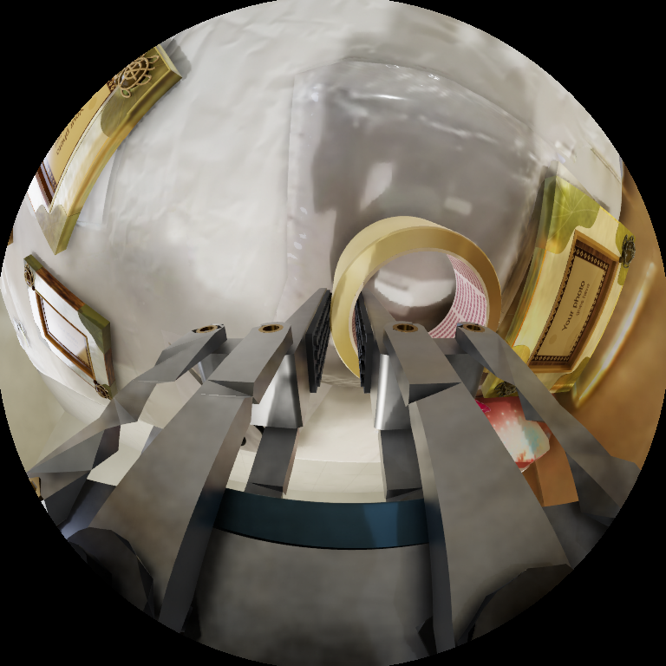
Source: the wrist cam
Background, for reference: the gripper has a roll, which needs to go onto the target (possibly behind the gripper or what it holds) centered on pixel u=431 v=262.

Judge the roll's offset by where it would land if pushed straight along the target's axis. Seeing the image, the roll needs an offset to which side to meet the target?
The right
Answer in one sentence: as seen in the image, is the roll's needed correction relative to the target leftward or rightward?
Its needed correction is rightward.
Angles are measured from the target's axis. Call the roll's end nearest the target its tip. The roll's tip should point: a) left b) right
a
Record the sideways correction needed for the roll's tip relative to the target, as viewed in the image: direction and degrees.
Left, 3°
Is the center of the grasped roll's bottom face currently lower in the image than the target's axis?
Yes
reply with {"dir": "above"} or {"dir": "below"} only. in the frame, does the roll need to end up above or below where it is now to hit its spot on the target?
{"dir": "above"}
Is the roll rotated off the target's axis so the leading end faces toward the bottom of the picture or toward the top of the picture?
Down
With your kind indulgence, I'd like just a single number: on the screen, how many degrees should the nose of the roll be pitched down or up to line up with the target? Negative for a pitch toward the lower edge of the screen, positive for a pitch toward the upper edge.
+3°
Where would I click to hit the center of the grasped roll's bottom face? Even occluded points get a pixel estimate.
(406, 291)
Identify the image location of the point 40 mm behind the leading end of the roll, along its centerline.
(423, 319)
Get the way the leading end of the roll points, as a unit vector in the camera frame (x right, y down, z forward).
[0.04, -0.53, 0.85]
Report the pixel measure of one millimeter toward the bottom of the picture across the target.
1.4
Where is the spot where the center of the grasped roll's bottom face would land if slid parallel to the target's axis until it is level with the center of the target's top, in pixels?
(402, 286)
